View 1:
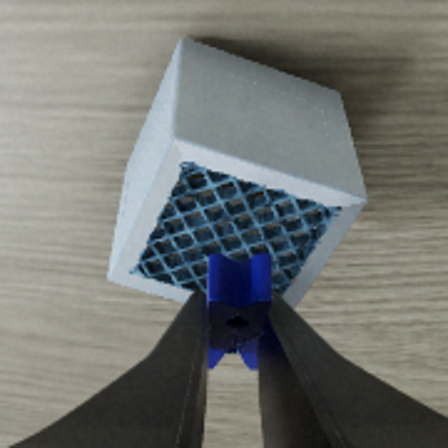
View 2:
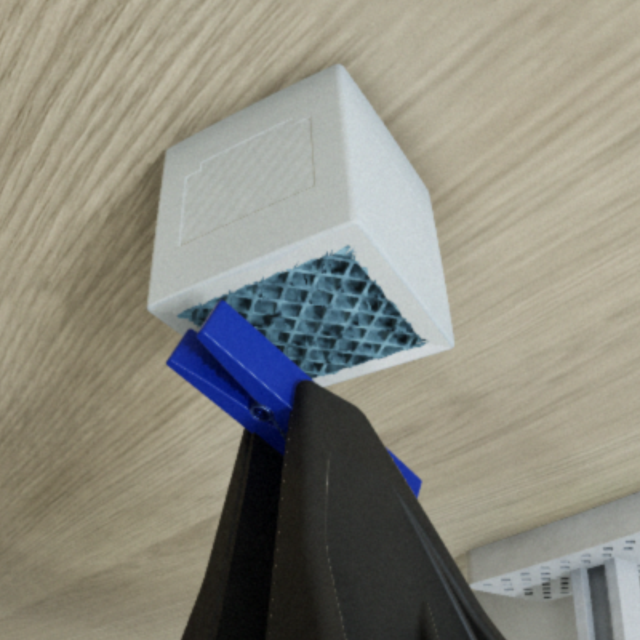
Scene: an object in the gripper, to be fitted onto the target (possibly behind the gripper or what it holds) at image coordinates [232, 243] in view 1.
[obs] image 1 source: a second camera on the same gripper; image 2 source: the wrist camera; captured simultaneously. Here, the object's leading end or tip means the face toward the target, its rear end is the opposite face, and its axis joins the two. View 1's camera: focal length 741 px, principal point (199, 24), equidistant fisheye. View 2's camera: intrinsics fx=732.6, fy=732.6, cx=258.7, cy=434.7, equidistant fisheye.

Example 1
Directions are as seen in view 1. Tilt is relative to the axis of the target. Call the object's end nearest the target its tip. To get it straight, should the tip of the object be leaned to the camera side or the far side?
Lean it 24.3° to the far side.
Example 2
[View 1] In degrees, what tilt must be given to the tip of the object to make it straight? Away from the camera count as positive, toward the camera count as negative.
+24.3°
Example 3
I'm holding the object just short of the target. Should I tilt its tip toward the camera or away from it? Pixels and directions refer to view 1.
Away from the camera.
